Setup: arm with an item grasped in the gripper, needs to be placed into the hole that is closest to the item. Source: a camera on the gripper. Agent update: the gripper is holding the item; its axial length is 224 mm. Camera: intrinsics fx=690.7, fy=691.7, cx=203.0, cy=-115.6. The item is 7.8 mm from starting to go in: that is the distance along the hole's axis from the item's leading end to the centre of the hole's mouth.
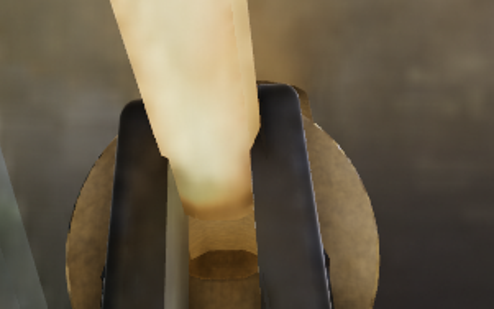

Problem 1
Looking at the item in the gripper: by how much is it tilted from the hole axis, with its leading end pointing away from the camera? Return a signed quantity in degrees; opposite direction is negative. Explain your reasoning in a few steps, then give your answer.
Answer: Leading end at (219, 182)
30 mm back along its center line: (199, 61)
If it were straight, that would be at (202, 65)
The difference has a component of 4.5 px farther from the camera
At about 8.16 px/mm, that's 4.5 / 8.16 = 0.6 mm
Its back end leans asin(0.6 / 30) = 1° that way, so its leading end points closer to the camera
Answer: -1
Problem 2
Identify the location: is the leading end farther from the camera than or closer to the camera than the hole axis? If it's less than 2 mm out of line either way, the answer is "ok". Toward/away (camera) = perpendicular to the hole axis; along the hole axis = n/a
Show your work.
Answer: Leading end at (219, 182), hole at (220, 231)
Gap along the axis ≈ 7.8 mm
Pushed straight in, it lands at (222, 205)
Its miss has a component of 24.9 px farther from the camera
Scale that way ≈ 7.25 px/mm
Offset = 24.9 / 7.25 = 3.4 mm
Answer: Farther
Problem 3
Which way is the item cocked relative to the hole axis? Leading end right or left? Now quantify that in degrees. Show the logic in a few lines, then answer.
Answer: Leading end at (219, 182)
30 mm back along its center line: (199, 61)
If it were straight, that would be at (202, 65)
The difference has a component of 2.6 px left
At about 9.3 px/mm, that's 2.6 / 9.3 = 0.3 mm
Its back end leans asin(0.3 / 30) = 1° that way, so its leading end points right
Answer: Right, 1°
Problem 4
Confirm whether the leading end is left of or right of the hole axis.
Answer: Right
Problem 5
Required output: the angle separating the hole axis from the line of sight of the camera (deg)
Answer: 20°
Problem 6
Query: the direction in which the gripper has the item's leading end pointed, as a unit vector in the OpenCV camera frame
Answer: [0.09, 0.73, 0.68]
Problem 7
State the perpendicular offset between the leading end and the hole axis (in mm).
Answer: 3.6 mm
